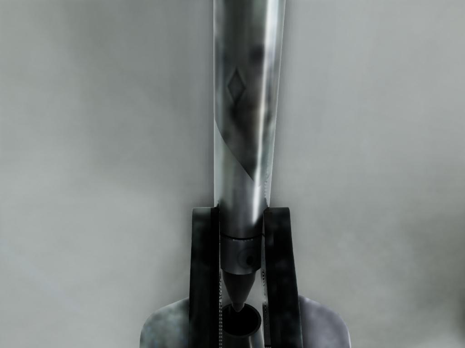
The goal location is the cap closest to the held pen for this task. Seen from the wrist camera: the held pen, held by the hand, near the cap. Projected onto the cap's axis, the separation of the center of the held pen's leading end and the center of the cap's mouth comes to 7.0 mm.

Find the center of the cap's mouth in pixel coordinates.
(238, 319)

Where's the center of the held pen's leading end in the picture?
(237, 310)

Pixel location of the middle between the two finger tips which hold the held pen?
(240, 219)

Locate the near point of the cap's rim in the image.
(238, 335)

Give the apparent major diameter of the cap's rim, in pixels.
39 px

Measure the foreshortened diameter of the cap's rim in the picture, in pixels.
31 px

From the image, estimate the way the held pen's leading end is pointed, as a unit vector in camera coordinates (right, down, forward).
[-0.02, 0.86, 0.50]

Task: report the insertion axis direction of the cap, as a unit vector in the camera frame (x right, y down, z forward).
[0.00, 0.88, 0.48]

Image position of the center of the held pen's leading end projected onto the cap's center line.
(238, 305)

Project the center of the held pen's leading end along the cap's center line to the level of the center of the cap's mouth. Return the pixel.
(237, 325)

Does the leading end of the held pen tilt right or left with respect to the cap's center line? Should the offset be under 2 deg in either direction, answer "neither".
neither

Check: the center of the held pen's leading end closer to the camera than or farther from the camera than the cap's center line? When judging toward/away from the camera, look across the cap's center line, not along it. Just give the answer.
Closer

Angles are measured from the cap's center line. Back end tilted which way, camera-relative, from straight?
Toward the camera.

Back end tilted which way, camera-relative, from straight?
Toward the camera.
